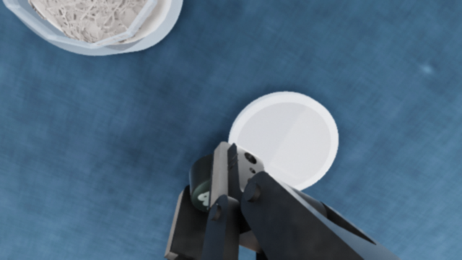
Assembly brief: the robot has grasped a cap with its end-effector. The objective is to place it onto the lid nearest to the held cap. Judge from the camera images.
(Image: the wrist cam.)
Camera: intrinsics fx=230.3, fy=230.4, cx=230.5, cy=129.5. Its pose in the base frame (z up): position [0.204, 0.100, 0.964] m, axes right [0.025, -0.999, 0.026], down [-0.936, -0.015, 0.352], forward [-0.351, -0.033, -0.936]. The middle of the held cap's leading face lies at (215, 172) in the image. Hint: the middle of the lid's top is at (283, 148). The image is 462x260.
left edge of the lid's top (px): (229, 160)
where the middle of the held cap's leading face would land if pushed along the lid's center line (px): (216, 166)
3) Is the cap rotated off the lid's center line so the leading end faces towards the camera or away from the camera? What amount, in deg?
19 degrees towards
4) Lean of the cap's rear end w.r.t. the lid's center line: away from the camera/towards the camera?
away
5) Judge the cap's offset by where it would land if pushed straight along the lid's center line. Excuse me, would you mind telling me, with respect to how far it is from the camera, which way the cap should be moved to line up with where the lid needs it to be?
Nearer the camera
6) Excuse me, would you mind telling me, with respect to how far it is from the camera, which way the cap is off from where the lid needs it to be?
Too far from the camera
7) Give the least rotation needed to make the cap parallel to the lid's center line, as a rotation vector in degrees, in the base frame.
[-10, 17, 0]
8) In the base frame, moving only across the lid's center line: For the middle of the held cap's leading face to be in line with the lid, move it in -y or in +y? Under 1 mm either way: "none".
-y
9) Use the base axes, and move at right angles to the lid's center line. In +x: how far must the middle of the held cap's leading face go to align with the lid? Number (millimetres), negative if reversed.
11.3
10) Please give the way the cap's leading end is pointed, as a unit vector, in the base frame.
[0.29, 0.17, -0.94]
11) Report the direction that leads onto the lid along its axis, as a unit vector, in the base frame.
[0.00, 0.00, -1.00]
